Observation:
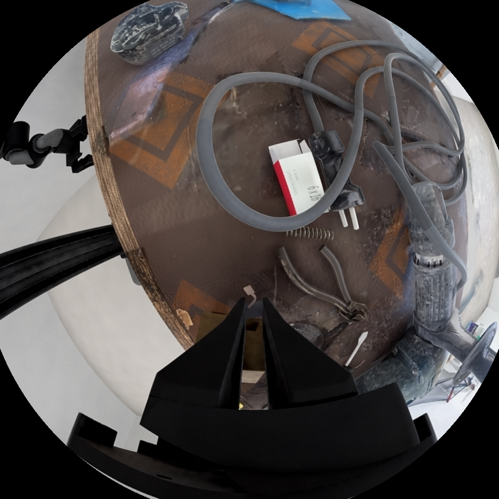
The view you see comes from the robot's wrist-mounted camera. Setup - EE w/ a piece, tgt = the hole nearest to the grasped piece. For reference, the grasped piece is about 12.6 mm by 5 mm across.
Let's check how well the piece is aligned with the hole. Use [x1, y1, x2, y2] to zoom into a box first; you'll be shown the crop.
[210, 260, 310, 360]
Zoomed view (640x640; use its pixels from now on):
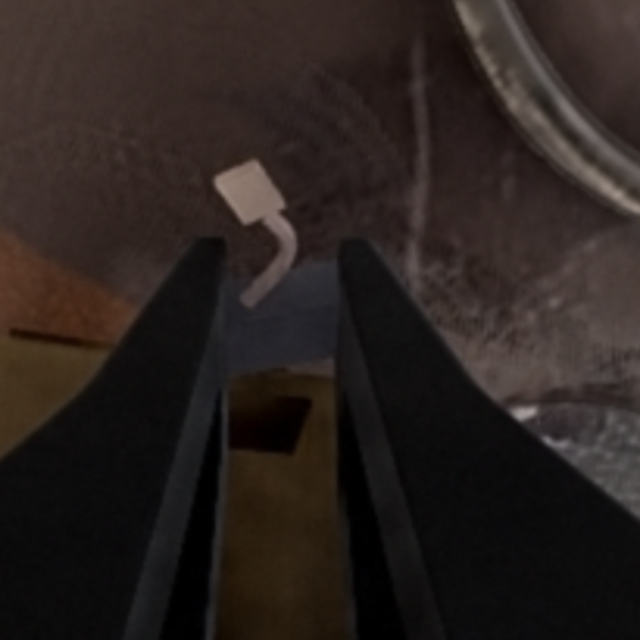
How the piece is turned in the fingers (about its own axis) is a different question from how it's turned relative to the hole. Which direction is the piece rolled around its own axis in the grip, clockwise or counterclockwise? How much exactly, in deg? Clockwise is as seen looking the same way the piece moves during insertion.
12° counterclockwise
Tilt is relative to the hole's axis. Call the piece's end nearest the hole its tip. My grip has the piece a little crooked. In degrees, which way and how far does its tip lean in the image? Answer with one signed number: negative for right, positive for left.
-9°
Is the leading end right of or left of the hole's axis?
Right
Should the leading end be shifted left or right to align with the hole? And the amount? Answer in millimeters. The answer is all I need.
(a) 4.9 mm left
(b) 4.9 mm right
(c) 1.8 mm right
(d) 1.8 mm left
d
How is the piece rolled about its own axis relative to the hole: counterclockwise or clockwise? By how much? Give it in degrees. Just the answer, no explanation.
14° counterclockwise
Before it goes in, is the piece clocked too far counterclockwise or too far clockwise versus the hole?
counterclockwise
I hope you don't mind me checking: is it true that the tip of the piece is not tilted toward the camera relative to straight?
Yes
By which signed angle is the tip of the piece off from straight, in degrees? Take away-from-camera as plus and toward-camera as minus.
+5°
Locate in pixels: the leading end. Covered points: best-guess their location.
(281, 347)
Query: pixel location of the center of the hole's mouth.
(243, 420)
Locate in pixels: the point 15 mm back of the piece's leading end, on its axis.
(277, 263)
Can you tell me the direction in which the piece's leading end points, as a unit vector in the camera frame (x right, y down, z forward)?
[0.04, 0.78, 0.63]
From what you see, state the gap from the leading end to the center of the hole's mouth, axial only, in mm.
15.2
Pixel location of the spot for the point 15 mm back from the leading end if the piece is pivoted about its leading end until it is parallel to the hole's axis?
(306, 256)
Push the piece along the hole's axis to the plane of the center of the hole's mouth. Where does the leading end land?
(260, 422)
